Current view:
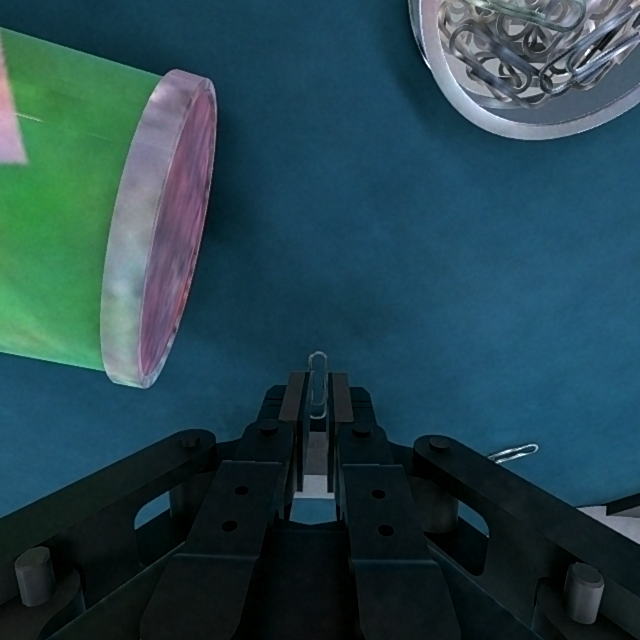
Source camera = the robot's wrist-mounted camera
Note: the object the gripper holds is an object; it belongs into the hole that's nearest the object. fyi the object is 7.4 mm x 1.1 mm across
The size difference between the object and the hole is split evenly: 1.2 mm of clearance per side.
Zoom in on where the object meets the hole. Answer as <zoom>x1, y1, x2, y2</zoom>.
<zoom>260, 340, 390, 470</zoom>
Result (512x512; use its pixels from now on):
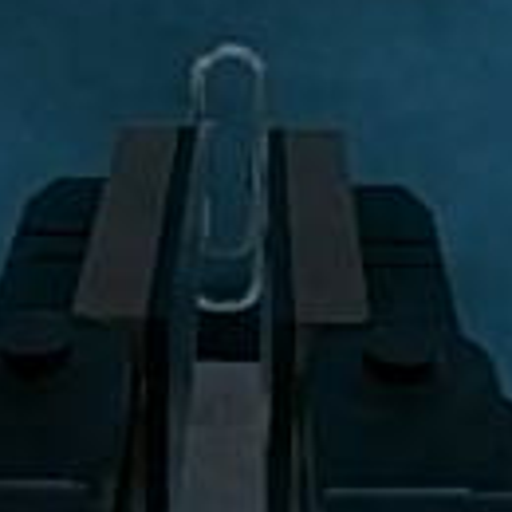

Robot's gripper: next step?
Swing the object's back end 8° to the right and 26° toward the viewer, pivoting on its leading end. Turn it 5° anticlockwise, as seen from its back end. Shift the object 2.0 mm to the left. Then guide it straight in.

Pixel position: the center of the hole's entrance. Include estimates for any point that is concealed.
(176, 409)

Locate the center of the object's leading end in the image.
(221, 310)

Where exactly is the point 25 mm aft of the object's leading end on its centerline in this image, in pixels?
(235, 75)

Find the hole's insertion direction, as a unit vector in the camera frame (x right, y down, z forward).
[-0.11, 0.60, 0.79]

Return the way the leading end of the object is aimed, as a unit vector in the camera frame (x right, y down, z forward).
[-0.05, 0.90, 0.44]

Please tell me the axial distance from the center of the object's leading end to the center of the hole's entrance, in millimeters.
24.6 mm

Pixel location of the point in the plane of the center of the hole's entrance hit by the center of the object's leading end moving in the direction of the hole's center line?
(195, 412)

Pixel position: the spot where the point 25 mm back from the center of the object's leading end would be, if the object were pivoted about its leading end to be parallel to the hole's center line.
(254, 177)
